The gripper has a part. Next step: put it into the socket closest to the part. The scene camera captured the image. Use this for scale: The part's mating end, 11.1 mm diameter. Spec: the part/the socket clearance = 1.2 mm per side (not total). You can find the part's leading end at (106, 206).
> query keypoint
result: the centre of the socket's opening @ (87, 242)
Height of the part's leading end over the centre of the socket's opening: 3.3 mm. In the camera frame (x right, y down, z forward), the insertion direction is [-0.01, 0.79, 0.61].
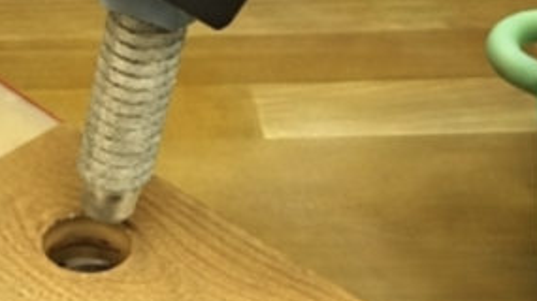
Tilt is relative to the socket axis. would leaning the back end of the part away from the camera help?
yes
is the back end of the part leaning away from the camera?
no
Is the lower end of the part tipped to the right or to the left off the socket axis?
Left
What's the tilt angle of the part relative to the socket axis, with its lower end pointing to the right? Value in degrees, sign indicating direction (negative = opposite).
-8
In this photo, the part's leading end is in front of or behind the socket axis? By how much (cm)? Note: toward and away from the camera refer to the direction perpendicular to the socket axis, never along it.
0.5 cm behind
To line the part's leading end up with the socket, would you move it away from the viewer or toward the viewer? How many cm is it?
0.5 cm toward
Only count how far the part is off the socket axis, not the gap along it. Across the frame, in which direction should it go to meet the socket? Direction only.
left
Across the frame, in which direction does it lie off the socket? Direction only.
right
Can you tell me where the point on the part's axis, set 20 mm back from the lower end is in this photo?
(128, 106)
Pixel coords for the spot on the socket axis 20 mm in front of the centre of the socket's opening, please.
(90, 135)
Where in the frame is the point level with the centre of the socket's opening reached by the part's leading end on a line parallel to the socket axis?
(105, 223)
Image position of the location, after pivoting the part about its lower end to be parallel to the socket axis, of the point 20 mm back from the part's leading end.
(109, 99)
